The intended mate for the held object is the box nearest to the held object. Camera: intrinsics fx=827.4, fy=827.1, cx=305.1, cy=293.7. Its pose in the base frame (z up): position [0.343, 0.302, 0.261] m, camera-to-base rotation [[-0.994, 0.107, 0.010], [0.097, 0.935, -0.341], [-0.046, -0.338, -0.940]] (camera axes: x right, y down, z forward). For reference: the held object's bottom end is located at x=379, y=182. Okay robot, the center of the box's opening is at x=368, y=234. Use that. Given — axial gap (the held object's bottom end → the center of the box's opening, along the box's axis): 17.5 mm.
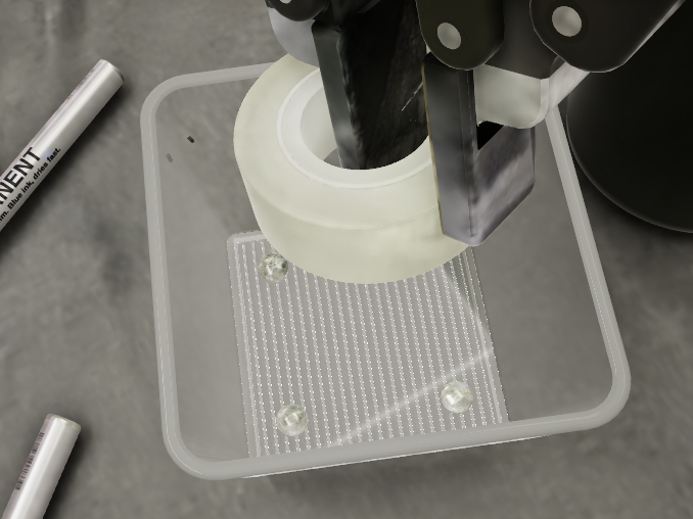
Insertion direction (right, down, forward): [0.05, 0.34, 0.94]
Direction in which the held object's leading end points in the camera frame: [0.16, 0.53, 0.83]
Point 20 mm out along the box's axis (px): x=370, y=195
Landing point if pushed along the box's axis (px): x=376, y=217

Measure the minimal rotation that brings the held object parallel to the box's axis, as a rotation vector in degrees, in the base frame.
[-13, -6, 0]

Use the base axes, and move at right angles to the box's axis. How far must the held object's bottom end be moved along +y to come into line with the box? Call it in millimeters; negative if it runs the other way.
4

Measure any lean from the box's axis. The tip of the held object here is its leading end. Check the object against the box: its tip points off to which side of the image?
Right

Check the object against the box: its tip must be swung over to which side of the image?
Left

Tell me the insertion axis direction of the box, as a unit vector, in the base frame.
[0.00, 0.00, -1.00]

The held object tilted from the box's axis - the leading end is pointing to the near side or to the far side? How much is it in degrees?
12 degrees to the near side

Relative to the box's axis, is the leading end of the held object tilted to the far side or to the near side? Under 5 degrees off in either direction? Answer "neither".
Near side

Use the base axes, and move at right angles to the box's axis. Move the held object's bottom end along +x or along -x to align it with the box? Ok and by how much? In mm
3 mm +x

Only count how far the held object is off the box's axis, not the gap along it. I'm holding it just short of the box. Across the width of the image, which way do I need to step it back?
To the left.

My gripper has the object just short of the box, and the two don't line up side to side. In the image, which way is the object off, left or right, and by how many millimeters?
Right, 2 mm

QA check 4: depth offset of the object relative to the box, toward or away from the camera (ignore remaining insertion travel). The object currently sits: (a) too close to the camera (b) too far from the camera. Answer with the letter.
b

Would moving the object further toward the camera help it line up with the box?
Yes

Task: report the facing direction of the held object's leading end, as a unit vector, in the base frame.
[-0.10, 0.23, -0.97]
